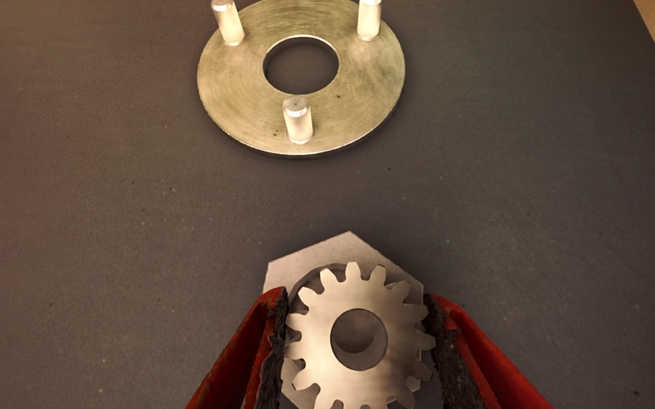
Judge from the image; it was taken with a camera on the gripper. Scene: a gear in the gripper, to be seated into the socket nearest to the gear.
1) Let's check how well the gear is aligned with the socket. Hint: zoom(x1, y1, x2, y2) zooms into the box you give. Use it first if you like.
zoom(250, 170, 480, 400)
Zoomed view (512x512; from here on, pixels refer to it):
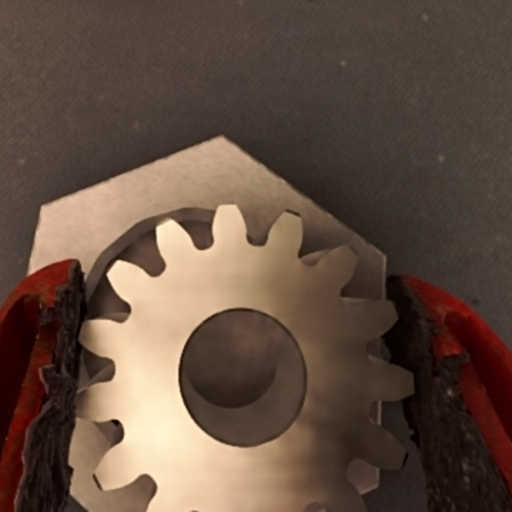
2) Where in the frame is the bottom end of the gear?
(229, 355)
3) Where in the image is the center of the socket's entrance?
(197, 336)
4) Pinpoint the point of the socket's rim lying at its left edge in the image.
(69, 336)
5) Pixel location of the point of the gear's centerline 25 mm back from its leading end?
(242, 375)
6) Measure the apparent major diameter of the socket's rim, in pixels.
275 px
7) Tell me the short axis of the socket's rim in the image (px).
255 px
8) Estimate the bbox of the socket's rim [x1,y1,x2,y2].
[70, 207, 325, 481]
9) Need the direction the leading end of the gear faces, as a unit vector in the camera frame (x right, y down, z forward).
[0.02, 0.30, 0.95]
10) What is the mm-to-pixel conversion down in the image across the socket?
6.3
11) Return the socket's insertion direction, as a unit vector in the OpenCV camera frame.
[0.02, 0.35, 0.94]
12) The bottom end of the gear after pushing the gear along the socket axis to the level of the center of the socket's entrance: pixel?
(227, 354)
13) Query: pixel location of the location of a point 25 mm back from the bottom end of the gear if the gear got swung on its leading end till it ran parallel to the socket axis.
(241, 362)
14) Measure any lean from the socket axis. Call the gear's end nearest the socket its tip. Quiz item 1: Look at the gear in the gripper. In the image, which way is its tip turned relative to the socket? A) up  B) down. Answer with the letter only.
A
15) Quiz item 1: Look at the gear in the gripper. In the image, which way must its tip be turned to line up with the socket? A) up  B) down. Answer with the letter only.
B
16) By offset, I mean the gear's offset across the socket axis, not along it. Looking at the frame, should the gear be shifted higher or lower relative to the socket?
Higher
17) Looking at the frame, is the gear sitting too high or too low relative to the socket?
Too low
